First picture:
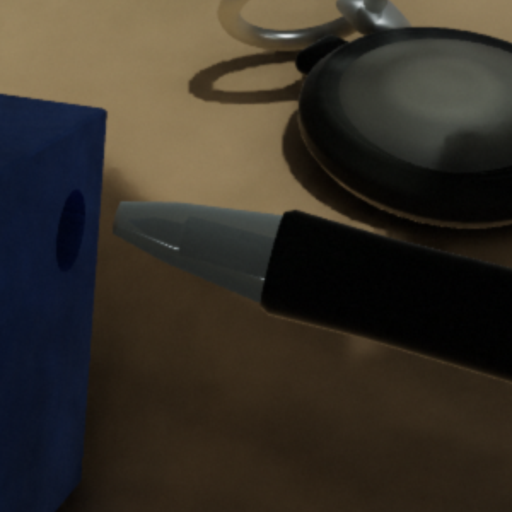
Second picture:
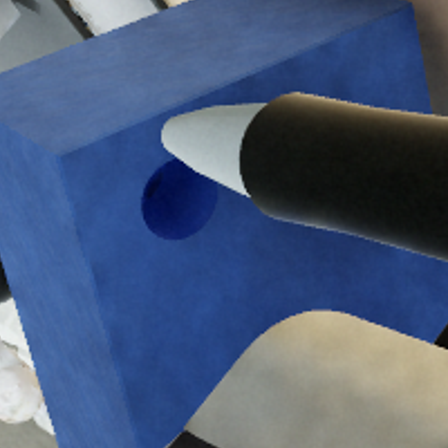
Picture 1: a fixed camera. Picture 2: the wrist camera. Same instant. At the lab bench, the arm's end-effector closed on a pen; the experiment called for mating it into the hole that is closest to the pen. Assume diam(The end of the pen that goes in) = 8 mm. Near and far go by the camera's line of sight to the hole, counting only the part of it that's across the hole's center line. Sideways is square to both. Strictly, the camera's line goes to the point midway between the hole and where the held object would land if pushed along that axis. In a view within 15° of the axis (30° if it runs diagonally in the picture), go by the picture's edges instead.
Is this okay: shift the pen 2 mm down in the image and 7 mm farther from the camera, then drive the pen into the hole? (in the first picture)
Not yet. That move goes the wrong way. Tilt the pen's tail end 5 degrees up in the image and 7 degrees closer to the camera, pivoting on its leading end. Shift the pen 2 mm down in the image and 7 mm closer to the camera. Then push it straight in.
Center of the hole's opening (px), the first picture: (71, 230)
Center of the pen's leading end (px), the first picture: (117, 217)
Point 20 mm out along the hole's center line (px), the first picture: (260, 263)
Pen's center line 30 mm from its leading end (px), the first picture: (396, 292)
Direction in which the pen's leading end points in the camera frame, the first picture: [-0.94, -0.24, 0.24]
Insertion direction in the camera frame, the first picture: [-0.93, -0.13, 0.35]
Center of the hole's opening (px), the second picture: (180, 198)
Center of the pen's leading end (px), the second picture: (176, 134)
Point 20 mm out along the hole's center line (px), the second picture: (288, 258)
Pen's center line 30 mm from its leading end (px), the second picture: (383, 174)
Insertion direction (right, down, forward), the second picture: [-0.58, -0.19, 0.79]
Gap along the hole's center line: 3 mm
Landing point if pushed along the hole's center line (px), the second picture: (164, 128)
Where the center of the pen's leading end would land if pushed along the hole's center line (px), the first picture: (95, 213)
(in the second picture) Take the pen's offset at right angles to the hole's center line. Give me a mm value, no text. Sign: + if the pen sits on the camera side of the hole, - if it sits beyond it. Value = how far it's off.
6
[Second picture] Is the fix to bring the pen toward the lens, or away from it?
Away from the lens, 6 mm.
